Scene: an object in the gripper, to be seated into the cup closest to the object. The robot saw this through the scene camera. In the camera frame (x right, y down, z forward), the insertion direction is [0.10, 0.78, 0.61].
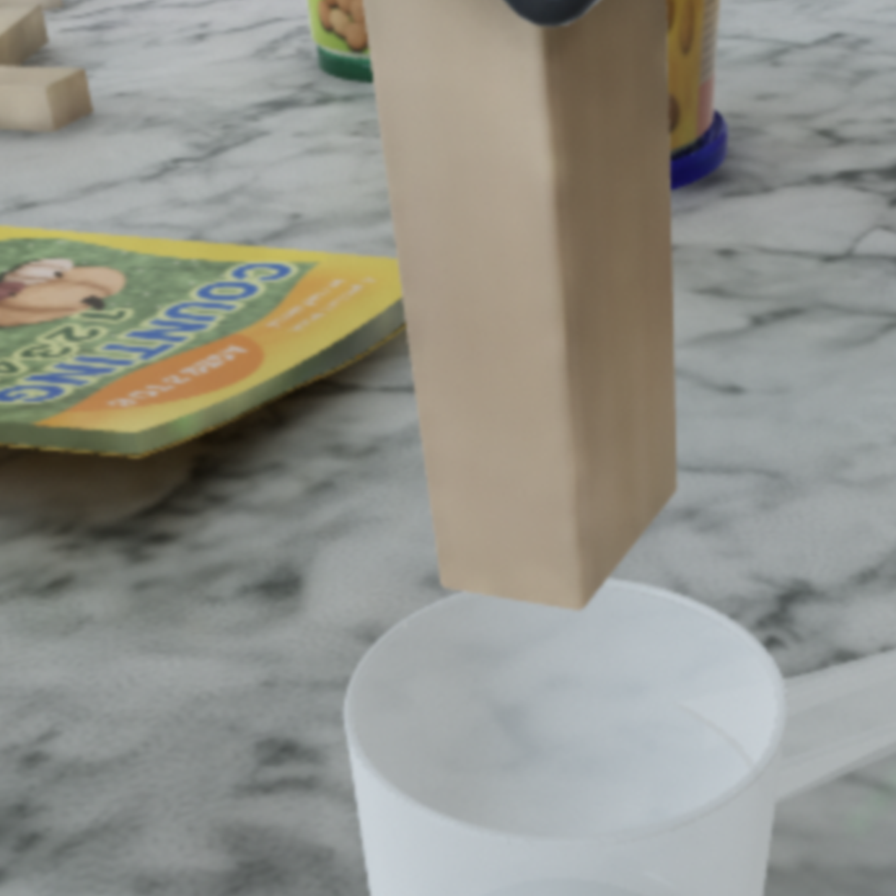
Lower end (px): (562, 540)
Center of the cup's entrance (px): (560, 692)
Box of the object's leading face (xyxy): [438, 475, 680, 615]
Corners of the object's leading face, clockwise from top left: (544, 475), (680, 492), (583, 615), (438, 590)
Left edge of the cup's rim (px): (354, 695)
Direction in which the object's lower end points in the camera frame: [0.16, 0.80, 0.58]
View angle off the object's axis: 61°
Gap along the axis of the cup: 18.0 mm
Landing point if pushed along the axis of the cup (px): (563, 682)

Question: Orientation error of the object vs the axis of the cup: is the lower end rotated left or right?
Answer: Right

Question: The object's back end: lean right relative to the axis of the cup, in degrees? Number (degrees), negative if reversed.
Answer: -3

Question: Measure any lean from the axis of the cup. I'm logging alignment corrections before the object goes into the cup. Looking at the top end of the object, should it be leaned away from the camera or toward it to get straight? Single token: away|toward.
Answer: toward

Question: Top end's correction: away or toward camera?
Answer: toward

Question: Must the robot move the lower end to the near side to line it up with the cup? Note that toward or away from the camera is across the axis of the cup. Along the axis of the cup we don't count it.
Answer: Yes

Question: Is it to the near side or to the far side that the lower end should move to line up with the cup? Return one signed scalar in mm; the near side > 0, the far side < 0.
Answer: 1.8

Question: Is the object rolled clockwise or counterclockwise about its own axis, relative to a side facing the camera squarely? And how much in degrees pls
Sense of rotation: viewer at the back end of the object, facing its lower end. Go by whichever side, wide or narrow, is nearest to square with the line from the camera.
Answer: 26° clockwise
